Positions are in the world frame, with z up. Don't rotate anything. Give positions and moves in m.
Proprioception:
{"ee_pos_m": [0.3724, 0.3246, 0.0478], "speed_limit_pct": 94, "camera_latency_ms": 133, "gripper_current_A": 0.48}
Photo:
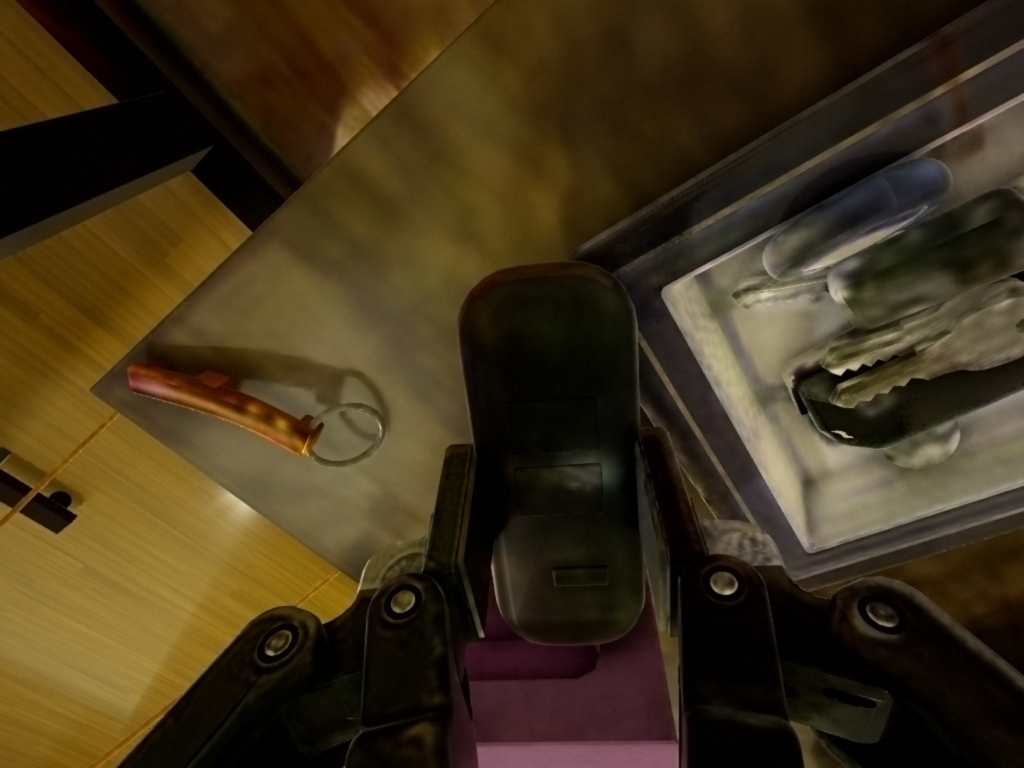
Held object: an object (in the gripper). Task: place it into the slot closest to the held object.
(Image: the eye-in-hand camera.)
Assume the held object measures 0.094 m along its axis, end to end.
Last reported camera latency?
133 ms
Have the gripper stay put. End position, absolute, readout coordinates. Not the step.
[0.3724, 0.3246, 0.0478]
